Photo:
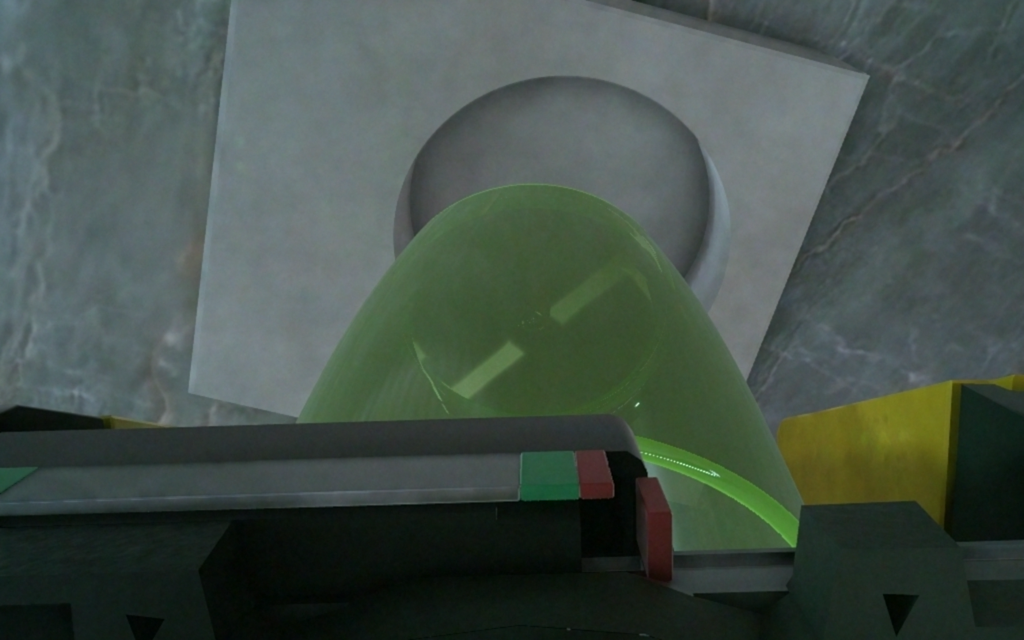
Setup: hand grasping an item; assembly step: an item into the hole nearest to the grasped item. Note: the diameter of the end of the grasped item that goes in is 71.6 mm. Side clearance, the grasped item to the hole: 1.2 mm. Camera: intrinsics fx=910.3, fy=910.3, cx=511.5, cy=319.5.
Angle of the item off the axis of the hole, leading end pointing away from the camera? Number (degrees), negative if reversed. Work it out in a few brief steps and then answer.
If it were straight, the item would be seen about 24° from end-on
It's seen about 32° from end-on
Its back end leans 32 - 24 = 8° further from the camera, so its leading end points nearer to the camera
=> -8
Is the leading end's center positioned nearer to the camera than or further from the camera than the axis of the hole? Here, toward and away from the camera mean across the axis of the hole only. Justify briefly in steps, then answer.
Leading end at (532, 311), hole at (560, 247)
Gap along the axis ≈ 8.4 mm
Pushed straight in, it lands at (532, 296)
Its miss has a component of 48.6 px further from the camera
Scale that way ≈ 4.18 px/mm
Offset = 48.6 / 4.18 = 11.6 mm
=> Further
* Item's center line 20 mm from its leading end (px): (531, 364)
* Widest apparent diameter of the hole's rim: 337 px
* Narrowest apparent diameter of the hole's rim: 316 px
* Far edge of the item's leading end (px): (534, 421)
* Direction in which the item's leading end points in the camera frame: [0.02, -0.54, 0.84]
